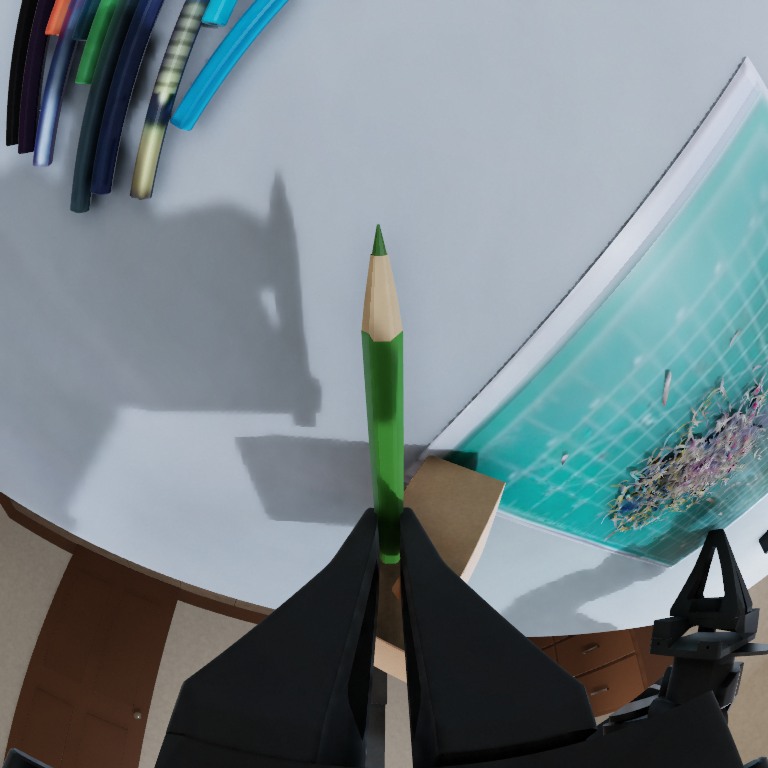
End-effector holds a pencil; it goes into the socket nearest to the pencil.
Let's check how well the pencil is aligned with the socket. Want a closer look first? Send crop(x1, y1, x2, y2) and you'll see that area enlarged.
crop(300, 480, 460, 640)
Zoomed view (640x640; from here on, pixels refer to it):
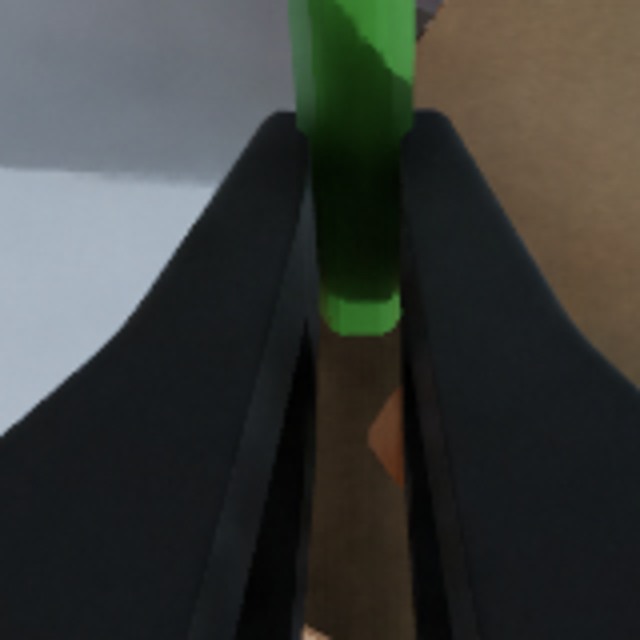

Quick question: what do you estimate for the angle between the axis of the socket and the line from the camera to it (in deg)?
22.6

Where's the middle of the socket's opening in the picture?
(436, 435)

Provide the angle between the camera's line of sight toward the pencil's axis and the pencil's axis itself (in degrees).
31.9

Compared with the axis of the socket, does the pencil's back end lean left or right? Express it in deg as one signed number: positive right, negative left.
-0.1

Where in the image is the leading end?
(362, 299)

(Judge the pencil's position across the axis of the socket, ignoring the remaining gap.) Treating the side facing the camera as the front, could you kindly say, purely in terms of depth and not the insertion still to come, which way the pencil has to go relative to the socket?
Toward the front

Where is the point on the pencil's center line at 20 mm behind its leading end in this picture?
(356, 148)

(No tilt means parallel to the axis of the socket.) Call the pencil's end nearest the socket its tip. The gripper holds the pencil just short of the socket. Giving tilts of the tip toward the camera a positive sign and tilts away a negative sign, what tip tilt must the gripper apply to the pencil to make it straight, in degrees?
-4.2°

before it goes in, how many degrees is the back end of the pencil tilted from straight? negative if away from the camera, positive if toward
-4.2°

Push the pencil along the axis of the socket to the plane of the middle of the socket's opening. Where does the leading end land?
(364, 348)

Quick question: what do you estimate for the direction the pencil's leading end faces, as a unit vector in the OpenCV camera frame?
[0.03, 0.84, 0.53]
